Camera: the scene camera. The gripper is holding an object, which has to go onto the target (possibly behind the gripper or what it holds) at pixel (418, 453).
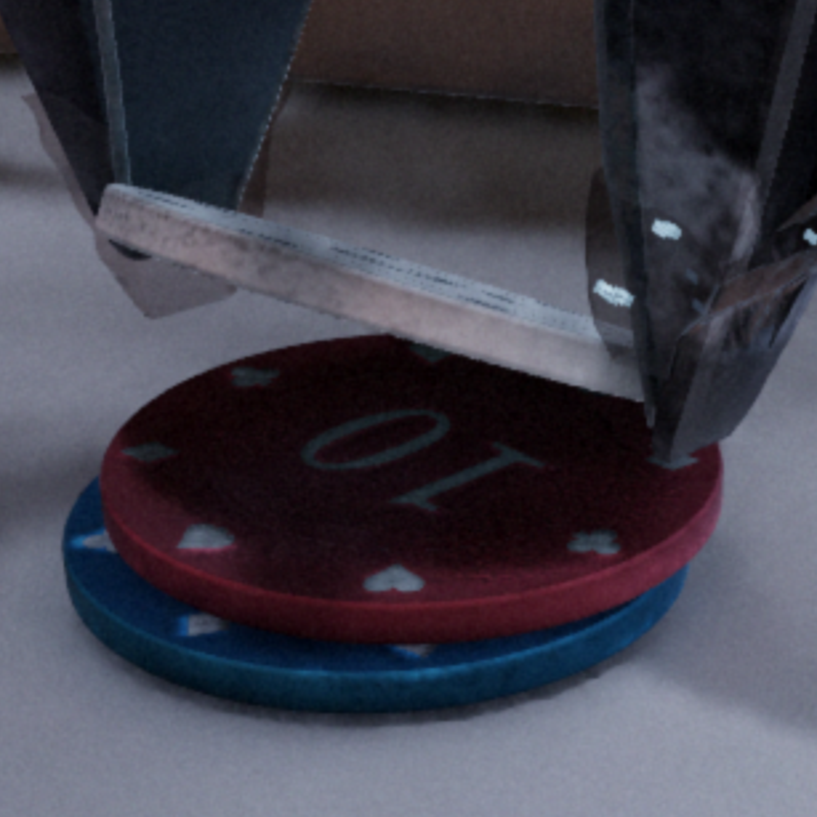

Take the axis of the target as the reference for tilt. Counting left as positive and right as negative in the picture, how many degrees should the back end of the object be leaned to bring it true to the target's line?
18°
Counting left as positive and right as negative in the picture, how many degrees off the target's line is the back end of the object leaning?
-18°
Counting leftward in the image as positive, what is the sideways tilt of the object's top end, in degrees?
-18°
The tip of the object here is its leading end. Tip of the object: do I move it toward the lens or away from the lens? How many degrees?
Away from the lens, 20°
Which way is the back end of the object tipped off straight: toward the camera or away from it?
The back end is tipped away from the camera.
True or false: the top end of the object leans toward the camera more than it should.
False
